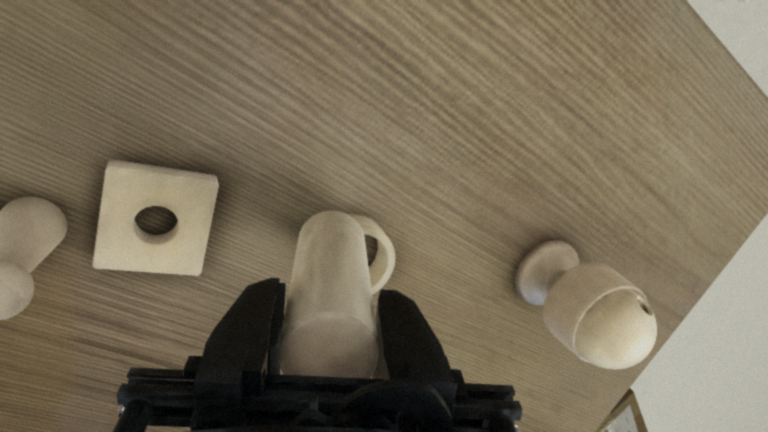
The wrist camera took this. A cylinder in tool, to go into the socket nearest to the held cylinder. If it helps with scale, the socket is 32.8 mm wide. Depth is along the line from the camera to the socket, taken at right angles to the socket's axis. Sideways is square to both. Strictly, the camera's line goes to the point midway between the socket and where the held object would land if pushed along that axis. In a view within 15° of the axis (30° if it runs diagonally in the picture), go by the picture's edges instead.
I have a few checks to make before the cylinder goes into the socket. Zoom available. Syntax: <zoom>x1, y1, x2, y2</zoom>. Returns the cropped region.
<zoom>160, 60, 520, 420</zoom>
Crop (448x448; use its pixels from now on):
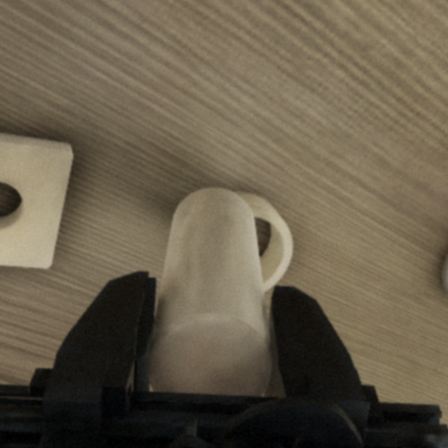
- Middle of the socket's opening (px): (243, 255)
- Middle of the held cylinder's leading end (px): (213, 225)
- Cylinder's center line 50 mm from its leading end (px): (212, 290)
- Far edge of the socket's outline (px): (261, 285)
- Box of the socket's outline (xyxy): [202, 217, 283, 292]
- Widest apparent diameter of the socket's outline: 85 px
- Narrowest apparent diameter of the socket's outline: 71 px
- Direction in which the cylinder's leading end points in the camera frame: [-0.08, -0.33, 0.94]
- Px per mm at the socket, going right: 2.6
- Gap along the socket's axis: 8.5 mm
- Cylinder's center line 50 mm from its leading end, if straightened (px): (256, 298)
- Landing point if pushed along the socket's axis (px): (208, 215)

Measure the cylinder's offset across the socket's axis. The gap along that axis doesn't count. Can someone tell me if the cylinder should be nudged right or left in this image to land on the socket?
It should be nudged right.

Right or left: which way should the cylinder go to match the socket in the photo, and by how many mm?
Right, 3.7 mm

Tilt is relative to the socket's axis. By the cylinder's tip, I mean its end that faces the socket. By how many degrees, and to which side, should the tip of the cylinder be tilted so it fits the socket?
11° to the left

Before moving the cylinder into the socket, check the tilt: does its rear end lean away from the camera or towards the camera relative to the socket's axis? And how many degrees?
Towards, 11°

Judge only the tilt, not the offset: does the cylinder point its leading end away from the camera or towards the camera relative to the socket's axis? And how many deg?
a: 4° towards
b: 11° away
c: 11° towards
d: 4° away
b

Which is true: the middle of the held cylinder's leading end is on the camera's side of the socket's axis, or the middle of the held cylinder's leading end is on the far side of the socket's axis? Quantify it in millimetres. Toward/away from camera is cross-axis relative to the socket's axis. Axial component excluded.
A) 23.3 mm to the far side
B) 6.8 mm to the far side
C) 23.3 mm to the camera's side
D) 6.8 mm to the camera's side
C
